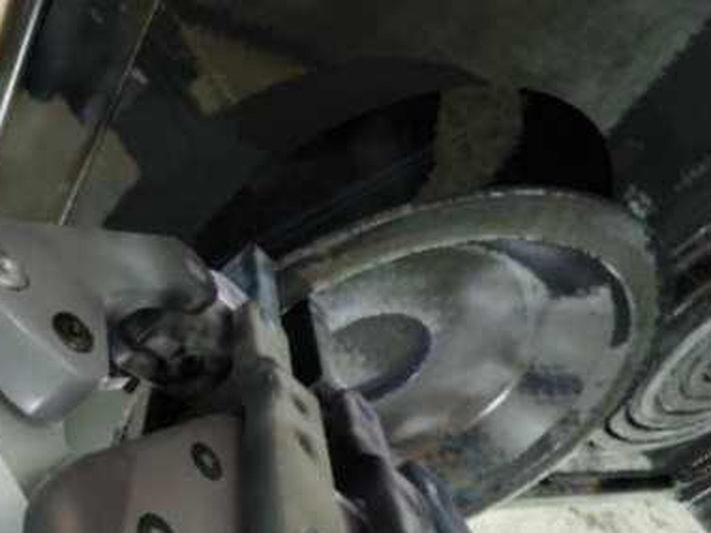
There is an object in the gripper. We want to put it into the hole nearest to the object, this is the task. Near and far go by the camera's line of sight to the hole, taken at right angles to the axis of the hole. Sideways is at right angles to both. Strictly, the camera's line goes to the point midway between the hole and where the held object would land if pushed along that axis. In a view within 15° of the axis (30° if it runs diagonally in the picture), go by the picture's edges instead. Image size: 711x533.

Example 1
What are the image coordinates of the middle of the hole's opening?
(384, 301)
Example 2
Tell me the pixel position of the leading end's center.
(359, 354)
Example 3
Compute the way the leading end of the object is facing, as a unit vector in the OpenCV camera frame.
[-0.23, -0.65, 0.72]
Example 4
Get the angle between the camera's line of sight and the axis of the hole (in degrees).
58
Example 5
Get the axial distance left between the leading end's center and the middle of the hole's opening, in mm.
7.5
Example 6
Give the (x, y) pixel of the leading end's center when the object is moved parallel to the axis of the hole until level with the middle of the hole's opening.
(350, 338)
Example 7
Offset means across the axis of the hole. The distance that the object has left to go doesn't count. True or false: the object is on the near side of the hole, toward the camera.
False
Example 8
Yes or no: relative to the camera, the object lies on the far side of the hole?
Yes
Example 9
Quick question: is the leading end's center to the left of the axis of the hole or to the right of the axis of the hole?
left
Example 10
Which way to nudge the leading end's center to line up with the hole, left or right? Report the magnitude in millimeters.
17.0 mm right
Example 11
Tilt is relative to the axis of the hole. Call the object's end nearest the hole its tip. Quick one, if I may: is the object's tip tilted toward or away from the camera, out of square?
Away
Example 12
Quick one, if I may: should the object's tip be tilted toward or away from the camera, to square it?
Toward
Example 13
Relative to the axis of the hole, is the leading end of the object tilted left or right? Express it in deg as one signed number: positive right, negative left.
1
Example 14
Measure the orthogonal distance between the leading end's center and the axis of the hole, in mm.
20.1
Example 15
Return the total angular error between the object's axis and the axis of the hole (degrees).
5
